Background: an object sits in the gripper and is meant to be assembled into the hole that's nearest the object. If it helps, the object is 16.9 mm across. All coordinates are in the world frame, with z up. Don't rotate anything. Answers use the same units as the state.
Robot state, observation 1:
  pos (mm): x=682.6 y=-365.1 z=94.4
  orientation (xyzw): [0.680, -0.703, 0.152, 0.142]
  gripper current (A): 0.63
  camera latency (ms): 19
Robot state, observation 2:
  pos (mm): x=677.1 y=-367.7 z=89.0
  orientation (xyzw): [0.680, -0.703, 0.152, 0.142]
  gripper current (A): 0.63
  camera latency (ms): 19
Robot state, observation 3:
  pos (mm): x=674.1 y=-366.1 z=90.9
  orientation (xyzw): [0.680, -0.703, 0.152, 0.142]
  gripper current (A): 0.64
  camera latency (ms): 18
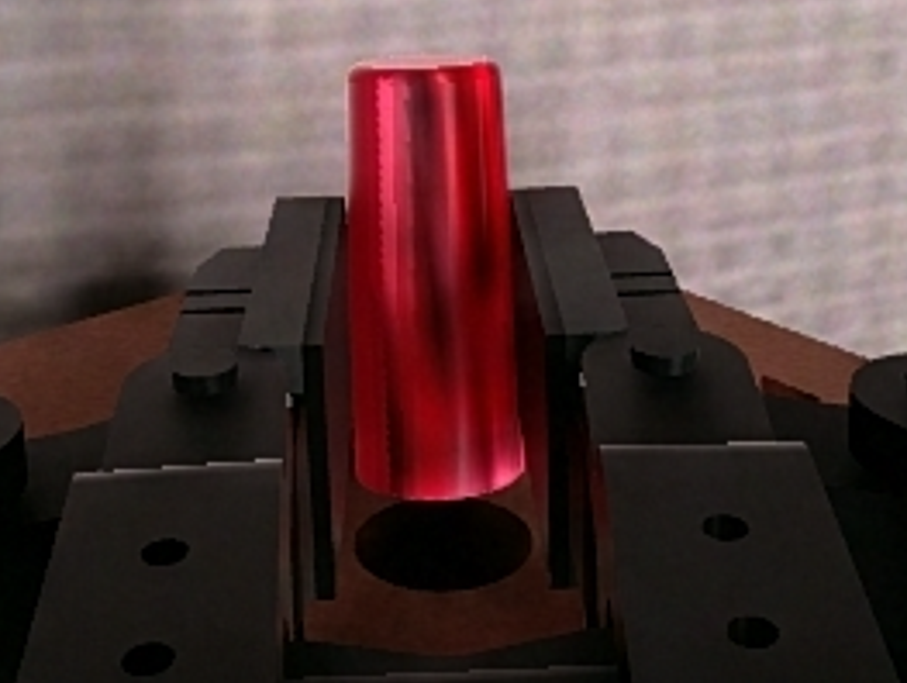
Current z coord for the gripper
90.9
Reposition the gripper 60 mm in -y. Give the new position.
x=674.1 y=-426.1 z=90.9
